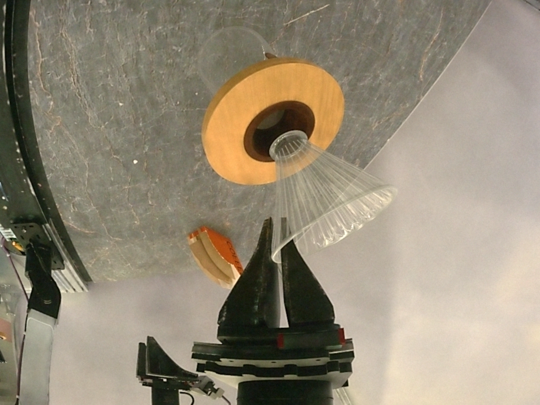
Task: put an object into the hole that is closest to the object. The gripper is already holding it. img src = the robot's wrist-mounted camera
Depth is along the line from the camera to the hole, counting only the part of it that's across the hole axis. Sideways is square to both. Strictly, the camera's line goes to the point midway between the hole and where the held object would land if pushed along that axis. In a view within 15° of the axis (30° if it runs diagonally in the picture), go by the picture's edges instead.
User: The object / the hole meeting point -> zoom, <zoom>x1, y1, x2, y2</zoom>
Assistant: <zoom>200, 50, 410, 260</zoom>
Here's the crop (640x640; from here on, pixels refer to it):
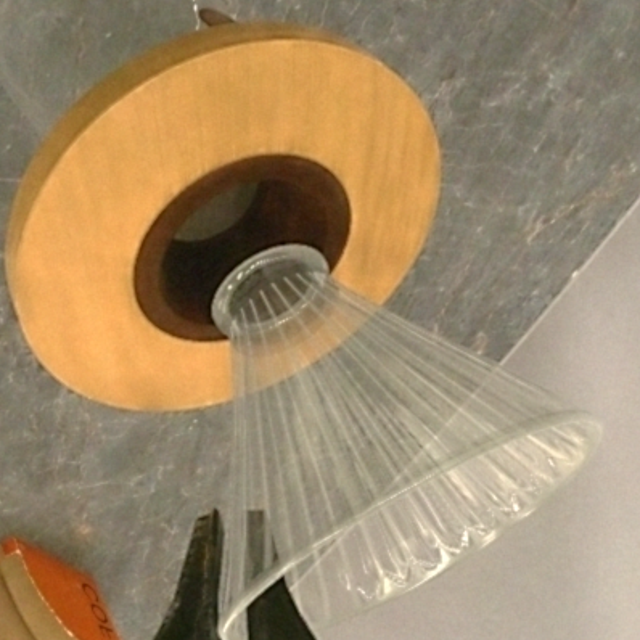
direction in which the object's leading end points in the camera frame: [-0.39, -0.82, 0.42]
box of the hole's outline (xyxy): [162, 181, 326, 323]
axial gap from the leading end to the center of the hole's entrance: 4.3 mm
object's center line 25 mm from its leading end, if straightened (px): (312, 355)
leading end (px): (269, 289)
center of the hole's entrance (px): (247, 256)
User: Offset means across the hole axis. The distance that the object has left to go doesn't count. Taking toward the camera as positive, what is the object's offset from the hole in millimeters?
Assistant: -10.9 mm
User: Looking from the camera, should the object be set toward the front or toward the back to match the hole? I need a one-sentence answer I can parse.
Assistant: It should be set toward the front.
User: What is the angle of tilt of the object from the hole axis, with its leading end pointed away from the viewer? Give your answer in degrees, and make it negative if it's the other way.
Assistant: -4.5
